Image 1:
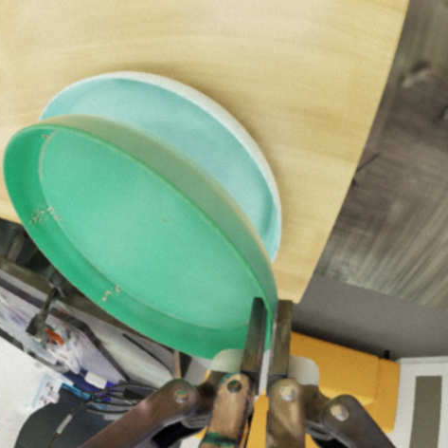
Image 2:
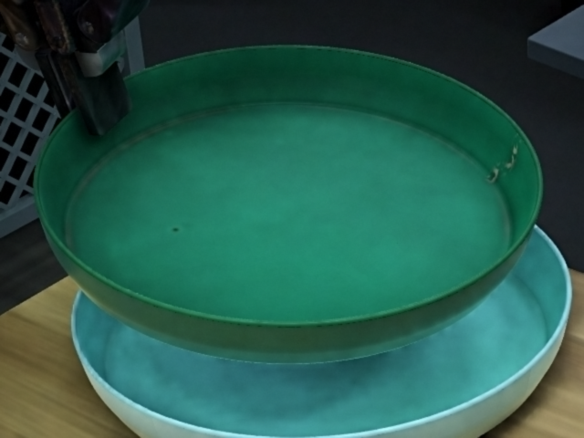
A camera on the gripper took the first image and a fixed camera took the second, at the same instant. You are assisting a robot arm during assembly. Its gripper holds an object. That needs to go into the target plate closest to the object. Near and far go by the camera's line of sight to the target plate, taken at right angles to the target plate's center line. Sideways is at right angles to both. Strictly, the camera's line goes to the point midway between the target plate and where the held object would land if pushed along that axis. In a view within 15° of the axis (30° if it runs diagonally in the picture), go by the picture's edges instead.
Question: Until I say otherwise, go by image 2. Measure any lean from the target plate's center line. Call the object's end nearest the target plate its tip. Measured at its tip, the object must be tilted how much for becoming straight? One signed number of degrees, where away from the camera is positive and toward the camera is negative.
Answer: -5°
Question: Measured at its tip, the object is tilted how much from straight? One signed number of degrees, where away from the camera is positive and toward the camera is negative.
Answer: +5°
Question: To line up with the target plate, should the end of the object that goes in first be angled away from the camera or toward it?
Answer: toward
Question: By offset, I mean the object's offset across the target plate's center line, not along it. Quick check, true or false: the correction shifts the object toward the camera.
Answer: True
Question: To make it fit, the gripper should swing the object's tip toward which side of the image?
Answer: Right
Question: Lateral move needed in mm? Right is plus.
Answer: 9.3 mm
